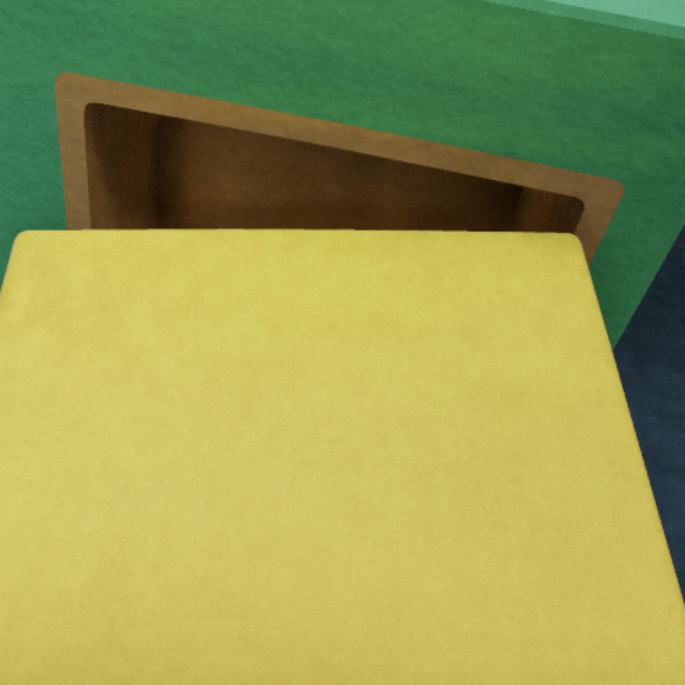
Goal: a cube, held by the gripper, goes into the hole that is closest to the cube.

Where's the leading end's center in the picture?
[294, 384]

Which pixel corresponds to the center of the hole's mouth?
[301, 323]

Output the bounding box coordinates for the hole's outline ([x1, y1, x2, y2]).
[82, 96, 591, 486]

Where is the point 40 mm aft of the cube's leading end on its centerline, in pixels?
[295, 660]

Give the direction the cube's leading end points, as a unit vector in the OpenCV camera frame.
[-0.01, -0.74, 0.67]

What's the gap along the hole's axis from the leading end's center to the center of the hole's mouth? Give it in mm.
13.4 mm

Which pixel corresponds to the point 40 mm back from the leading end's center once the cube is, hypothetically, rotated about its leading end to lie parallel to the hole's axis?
[237, 642]

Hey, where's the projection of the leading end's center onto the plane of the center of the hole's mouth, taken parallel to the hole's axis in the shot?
[308, 322]

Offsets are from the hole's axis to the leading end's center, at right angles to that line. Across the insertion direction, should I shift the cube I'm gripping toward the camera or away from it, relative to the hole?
I should shift it away from the camera.

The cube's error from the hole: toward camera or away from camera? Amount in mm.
Toward camera, 0.8 mm.

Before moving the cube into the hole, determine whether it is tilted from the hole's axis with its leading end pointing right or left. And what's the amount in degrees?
Left, 11°

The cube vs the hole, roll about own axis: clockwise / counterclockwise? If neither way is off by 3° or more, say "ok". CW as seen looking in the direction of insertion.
Counterclockwise

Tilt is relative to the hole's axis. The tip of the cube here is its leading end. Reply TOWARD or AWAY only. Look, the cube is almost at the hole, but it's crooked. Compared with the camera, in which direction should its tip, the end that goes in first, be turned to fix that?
AWAY

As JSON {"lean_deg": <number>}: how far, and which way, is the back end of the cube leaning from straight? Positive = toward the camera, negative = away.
{"lean_deg": -4}
